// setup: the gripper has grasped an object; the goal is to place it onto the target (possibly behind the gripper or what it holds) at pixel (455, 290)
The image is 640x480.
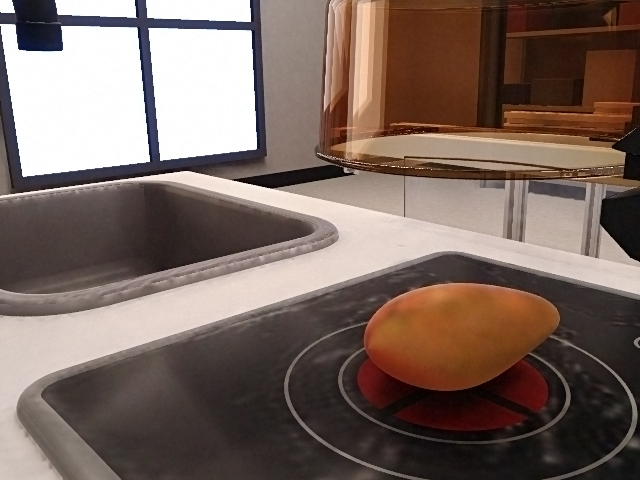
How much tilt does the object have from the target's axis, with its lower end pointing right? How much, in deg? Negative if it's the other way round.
0
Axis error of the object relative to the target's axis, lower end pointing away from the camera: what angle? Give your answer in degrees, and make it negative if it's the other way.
1
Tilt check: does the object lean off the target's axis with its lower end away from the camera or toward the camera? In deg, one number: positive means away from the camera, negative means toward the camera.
1
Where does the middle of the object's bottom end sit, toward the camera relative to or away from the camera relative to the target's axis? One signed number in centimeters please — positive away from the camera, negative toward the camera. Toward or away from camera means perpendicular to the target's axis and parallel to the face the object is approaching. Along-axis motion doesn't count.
0.54
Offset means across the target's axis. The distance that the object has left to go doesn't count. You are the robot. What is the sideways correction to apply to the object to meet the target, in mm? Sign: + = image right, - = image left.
-5.5 mm
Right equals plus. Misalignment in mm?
5.5 mm
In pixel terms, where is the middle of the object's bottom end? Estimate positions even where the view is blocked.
[483, 150]
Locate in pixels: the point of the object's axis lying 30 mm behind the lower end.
[489, 24]
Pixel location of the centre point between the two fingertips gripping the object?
[624, 175]
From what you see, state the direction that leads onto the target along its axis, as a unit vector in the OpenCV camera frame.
[0.02, 0.96, 0.26]
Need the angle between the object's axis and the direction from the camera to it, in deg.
82°
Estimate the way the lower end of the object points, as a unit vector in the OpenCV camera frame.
[0.03, 0.96, 0.27]
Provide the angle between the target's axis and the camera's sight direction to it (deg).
70°
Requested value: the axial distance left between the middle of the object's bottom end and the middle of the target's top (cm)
3.59 cm
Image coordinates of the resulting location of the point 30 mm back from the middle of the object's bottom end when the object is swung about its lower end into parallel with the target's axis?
[489, 24]
